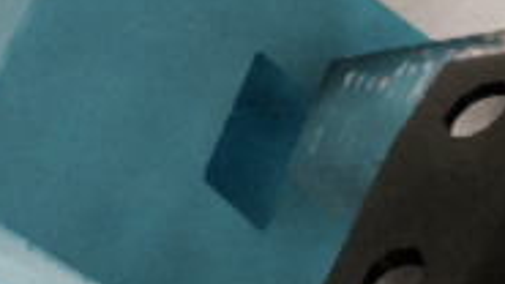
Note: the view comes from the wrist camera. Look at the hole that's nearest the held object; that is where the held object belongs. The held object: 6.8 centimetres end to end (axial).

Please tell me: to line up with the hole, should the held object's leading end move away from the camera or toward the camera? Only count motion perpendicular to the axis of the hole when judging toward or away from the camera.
toward
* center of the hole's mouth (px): [261, 141]
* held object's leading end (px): [330, 139]
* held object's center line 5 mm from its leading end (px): [362, 137]
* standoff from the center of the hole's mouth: 5.1 mm
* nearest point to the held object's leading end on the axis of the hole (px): [288, 140]
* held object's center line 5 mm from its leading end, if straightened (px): [359, 138]
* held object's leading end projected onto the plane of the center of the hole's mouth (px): [302, 140]
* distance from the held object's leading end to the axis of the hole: 5.1 mm
